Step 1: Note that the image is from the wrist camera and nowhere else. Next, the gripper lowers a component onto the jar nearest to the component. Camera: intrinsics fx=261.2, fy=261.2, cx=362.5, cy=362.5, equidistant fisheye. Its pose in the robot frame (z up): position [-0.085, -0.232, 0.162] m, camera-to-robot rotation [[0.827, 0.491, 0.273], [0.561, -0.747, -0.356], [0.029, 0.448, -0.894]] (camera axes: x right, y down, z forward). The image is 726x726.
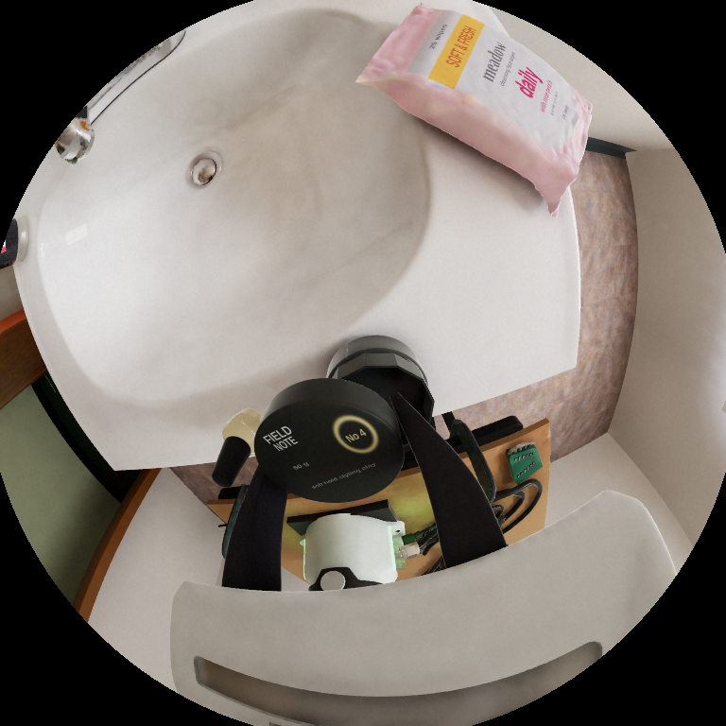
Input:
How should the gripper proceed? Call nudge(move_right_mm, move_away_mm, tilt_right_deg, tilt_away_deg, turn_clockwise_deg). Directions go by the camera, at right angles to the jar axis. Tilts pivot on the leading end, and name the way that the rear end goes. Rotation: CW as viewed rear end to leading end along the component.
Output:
nudge(27.1, -1.1, 0, 0, 0)
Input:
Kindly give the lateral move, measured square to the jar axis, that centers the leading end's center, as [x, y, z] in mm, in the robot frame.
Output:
[21.9, 16.0, 0.0]
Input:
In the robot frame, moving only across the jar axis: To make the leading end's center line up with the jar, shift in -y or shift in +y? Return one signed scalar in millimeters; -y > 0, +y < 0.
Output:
-16.0
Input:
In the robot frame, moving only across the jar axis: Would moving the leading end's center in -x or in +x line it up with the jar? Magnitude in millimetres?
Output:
+x, 21.9 mm
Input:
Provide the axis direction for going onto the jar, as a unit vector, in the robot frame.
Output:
[0.00, 0.00, -1.00]
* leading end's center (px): (330, 436)
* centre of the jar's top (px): (379, 415)
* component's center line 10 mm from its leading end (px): (329, 449)
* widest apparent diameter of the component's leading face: 136 px
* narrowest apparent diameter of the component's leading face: 100 px
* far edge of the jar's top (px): (376, 453)
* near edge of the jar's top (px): (381, 364)
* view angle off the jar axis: 38°
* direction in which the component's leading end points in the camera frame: [-0.03, -0.45, 0.89]
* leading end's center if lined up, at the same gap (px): (381, 434)
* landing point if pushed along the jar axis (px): (332, 417)
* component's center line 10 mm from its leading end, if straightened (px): (329, 449)
